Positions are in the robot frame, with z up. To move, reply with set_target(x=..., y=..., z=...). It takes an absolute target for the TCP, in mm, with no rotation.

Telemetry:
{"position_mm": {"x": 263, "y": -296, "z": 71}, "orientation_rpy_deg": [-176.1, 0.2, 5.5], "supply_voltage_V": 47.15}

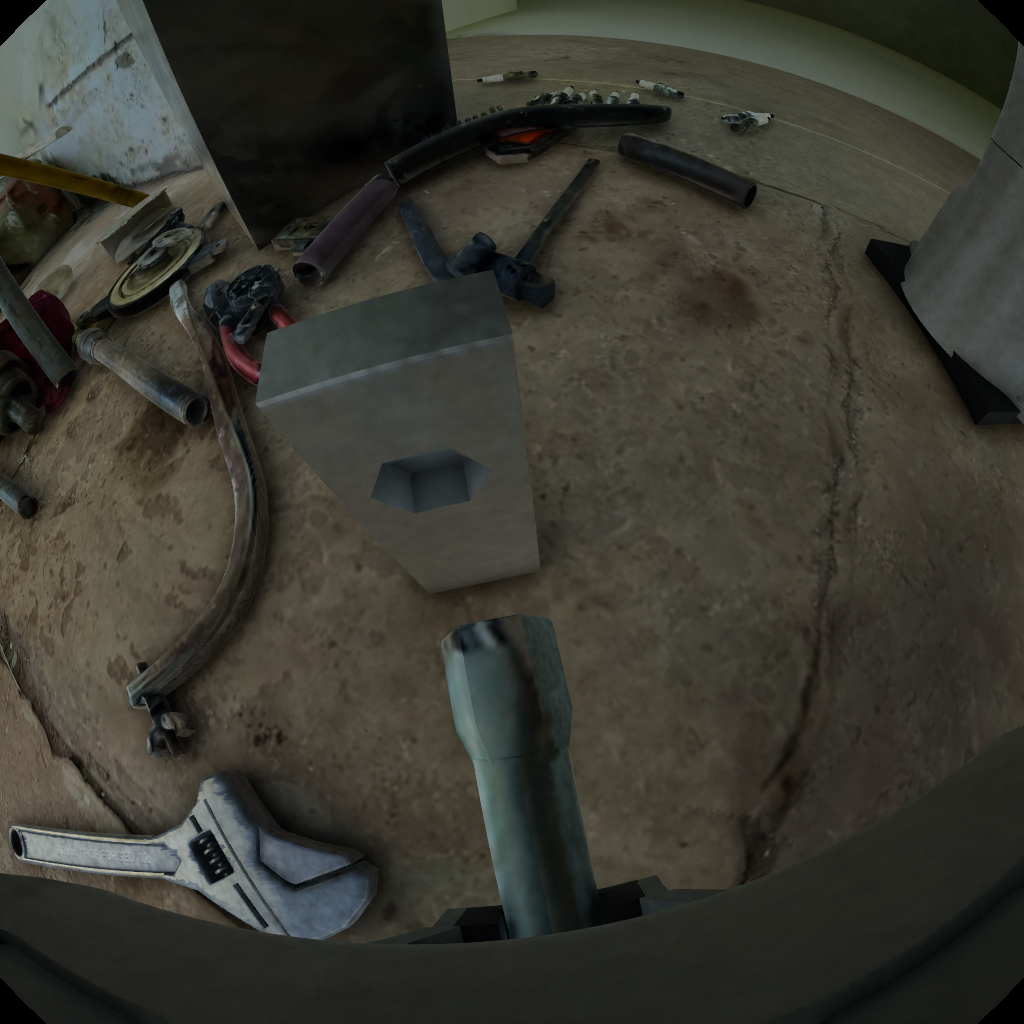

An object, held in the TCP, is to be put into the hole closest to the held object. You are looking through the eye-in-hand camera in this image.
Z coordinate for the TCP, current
71
